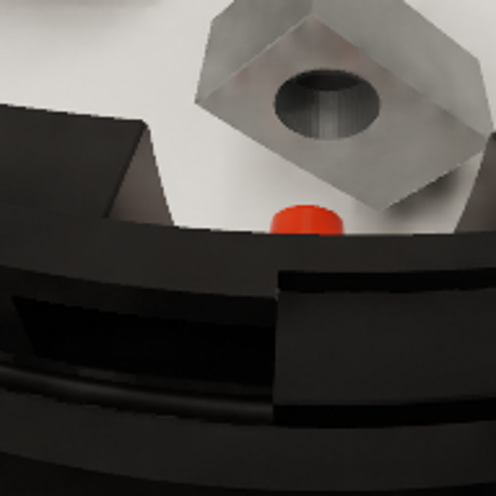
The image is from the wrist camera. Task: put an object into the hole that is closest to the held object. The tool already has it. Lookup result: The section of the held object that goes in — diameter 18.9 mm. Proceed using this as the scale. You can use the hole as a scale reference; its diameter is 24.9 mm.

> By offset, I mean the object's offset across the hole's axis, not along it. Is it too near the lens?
No
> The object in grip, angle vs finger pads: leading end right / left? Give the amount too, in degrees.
Can't tell exactly from this view: somewhere between 27.0° left and 32.0° right. I'd look again from closer, or from another side.
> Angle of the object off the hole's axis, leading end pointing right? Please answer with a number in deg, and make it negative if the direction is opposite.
+0.1
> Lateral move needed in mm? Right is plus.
3.9 mm
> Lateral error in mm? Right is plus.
-3.9 mm
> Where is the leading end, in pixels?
[307, 224]
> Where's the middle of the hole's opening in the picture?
[327, 106]
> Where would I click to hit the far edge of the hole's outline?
[325, 140]
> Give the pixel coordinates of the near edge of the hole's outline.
[328, 68]
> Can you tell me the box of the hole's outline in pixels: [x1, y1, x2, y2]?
[274, 69, 380, 140]
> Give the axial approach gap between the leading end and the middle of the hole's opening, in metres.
0.0219 m
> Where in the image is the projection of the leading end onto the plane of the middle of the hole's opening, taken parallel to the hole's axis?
[309, 152]
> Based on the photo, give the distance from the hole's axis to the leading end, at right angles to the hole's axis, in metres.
0.0182 m
